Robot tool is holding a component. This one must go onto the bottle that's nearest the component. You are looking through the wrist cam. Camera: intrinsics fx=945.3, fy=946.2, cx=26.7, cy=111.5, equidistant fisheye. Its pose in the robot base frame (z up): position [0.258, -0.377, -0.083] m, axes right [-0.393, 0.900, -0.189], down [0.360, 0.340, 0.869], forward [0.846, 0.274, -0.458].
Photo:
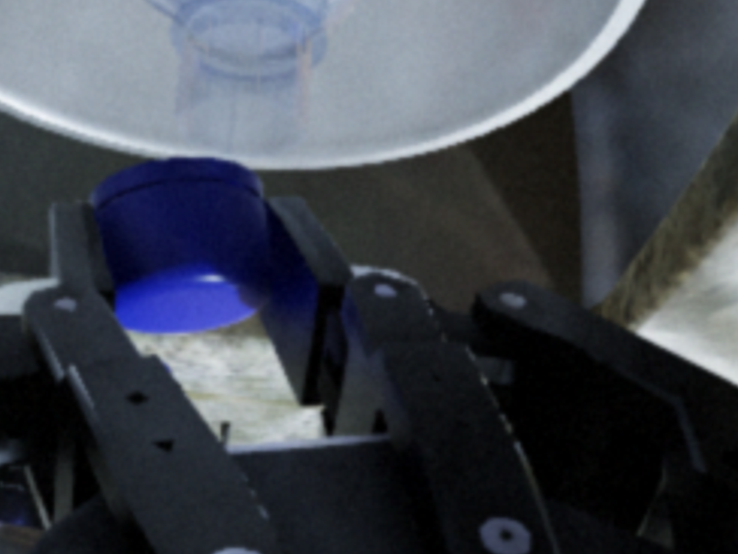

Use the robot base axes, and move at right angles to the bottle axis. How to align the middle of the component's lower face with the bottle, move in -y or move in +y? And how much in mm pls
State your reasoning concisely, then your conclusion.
Move right ≈ 10.7 mm, along [-0.51, 0.86, 0.00]
Move away from the camera ≈ 1.1 mm, along [0.86, 0.51, 0.00]
y: 10.7 × 0.86 + 1.1 × 0.51 = 9.8 mm
=> 9.8 mm +y

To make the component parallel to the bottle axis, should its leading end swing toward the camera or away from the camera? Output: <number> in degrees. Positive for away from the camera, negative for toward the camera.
-2

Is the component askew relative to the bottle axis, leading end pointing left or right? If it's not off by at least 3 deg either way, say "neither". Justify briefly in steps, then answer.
Leading end at (175, 197)
20 mm back along its center line: (186, 301)
If it were straight, that would be at (160, 301)
The difference has a component of 25.2 px right
At about 5.75 px/mm, that's 25.2 / 5.75 = 4.4 mm
Its back end leans asin(4.4 / 20) = 13° that way, so its leading end points left
=> Left

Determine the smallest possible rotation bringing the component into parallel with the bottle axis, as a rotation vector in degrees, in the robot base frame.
[10, 8, 0]

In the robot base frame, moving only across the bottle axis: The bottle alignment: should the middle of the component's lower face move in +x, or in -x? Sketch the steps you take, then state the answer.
Move right ≈ 10.7 mm, along [-0.51, 0.86, 0.00]
Move away from the camera ≈ 1.1 mm, along [0.86, 0.51, 0.00]
x: 10.7 × -0.51 + 1.1 × 0.86 = -4.5 mm
=> -x

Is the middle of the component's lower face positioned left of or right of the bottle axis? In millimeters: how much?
10.7 mm left

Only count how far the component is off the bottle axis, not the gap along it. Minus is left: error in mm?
-10.7 mm

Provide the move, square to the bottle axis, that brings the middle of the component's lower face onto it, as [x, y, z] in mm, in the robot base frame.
[-4.5, 9.7, 0.0]
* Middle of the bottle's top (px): (240, 128)
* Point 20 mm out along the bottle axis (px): (230, 226)
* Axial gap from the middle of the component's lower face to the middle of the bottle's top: 16.1 mm
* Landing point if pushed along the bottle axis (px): (185, 120)
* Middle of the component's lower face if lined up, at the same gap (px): (233, 206)
